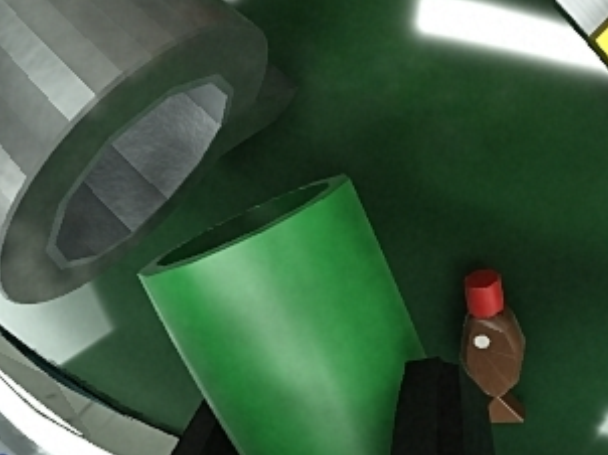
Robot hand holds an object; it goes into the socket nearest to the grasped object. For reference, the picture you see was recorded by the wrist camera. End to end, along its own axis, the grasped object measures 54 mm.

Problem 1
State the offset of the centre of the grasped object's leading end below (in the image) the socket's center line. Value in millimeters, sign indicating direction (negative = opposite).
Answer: -6.7

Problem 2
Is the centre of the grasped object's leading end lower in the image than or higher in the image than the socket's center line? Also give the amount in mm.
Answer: 6.7 mm higher
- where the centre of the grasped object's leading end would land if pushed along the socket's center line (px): (170, 156)

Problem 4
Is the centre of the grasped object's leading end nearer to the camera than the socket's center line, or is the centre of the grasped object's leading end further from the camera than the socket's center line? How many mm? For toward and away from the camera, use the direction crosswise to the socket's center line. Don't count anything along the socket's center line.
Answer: 1.9 mm further
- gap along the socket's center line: 20.8 mm
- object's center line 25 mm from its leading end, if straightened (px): (335, 305)

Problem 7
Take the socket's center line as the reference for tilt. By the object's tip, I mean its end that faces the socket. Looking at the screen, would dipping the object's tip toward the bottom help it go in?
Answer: Yes

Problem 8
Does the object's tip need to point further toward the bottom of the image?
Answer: Yes

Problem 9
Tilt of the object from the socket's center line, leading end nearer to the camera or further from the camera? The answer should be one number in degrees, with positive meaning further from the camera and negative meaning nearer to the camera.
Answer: -14

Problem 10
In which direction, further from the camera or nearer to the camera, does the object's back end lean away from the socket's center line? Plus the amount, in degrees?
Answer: 14° further
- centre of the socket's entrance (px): (146, 177)
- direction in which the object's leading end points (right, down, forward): [-0.42, -0.91, -0.05]
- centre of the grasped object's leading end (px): (242, 222)
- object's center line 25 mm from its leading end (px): (293, 328)
